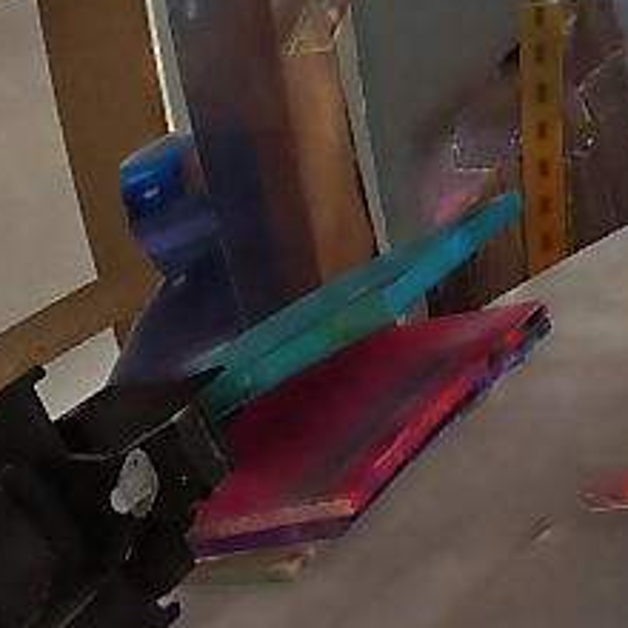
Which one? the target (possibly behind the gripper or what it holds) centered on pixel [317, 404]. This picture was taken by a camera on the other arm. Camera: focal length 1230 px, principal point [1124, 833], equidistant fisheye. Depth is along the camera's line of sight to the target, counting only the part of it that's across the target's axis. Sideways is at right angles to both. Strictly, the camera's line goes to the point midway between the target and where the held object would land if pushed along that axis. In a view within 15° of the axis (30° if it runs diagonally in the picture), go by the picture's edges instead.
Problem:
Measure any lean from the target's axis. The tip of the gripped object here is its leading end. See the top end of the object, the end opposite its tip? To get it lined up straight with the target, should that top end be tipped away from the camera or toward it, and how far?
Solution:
Toward the camera, 10 degrees.
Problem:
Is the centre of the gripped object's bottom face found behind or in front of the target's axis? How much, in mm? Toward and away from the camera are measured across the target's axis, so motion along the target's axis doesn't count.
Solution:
Can't tell exactly from this view: somewhere between 15.0 mm in front and 4.0 mm behind. I'd look again from closer, or from another side.
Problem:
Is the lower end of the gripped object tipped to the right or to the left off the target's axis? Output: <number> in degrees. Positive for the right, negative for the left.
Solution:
+11
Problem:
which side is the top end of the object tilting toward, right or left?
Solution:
left
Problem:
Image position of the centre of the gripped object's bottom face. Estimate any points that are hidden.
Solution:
[308, 339]
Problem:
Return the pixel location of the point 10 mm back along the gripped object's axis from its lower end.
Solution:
[299, 320]
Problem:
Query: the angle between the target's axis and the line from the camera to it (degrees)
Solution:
73
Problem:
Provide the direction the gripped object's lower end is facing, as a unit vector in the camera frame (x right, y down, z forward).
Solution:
[0.22, 0.72, 0.66]
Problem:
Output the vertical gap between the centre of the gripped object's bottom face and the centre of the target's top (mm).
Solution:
33.0
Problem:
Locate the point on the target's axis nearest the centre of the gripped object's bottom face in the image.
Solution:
[299, 338]
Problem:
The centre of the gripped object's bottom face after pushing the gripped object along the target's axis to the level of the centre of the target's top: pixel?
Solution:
[326, 406]
